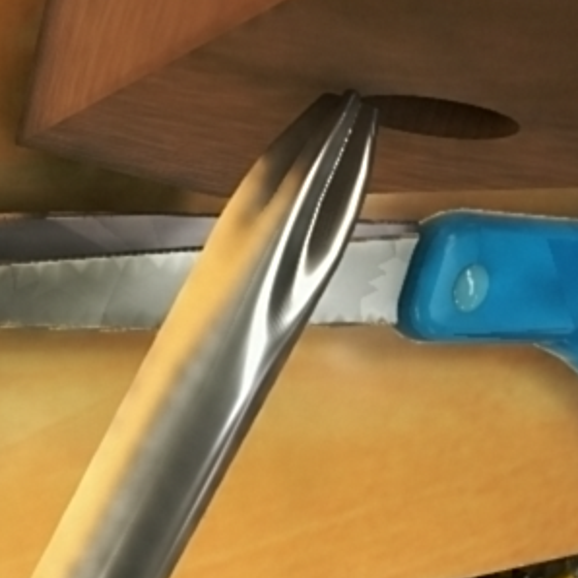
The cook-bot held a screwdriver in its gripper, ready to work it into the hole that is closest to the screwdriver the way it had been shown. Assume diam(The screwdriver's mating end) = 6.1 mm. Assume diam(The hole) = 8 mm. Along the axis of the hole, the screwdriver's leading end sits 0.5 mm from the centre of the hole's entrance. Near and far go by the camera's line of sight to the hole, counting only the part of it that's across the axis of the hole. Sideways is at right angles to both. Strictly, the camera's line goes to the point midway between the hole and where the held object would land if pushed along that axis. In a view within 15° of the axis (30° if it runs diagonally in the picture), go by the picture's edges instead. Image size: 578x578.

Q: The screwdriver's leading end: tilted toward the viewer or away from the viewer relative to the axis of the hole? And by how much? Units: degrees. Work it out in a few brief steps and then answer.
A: If it were straight, the screwdriver would be seen about 78° from end-on
It's seen about 66° from end-on
Its tail end leans 78 - 66 = 12° toward the viewer, so its leading end points away from the viewer
Final answer: 12 degrees away
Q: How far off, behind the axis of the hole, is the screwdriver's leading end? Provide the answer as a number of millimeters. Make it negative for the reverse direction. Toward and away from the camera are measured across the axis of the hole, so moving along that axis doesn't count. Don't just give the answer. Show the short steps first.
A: Leading end at (351, 103), hole at (428, 118)
Gap along the axis ≈ 0.5 mm
Pushed straight in, it lands at (354, 91)
Its miss has a component of 15.6 px toward the viewer
Scale that way ≈ 5.17 px/mm
Offset = 15.6 / 5.17 = 3.0 mm
Final answer: -3.0
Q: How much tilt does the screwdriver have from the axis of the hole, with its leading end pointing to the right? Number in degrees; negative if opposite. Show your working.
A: Leading end at (351, 103)
20 mm back along its center line: (151, 474)
If it were straight, that would be at (224, 492)
The difference has a component of 67.7 px to the left
At about 19.76 px/mm, that's 67.7 / 19.76 = 3.4 mm
Its tail end leans asin(3.4 / 20) = 10° that way, so its leading end points to the right
Final answer: +10
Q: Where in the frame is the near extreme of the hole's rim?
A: (439, 98)
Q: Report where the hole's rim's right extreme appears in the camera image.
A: (519, 132)
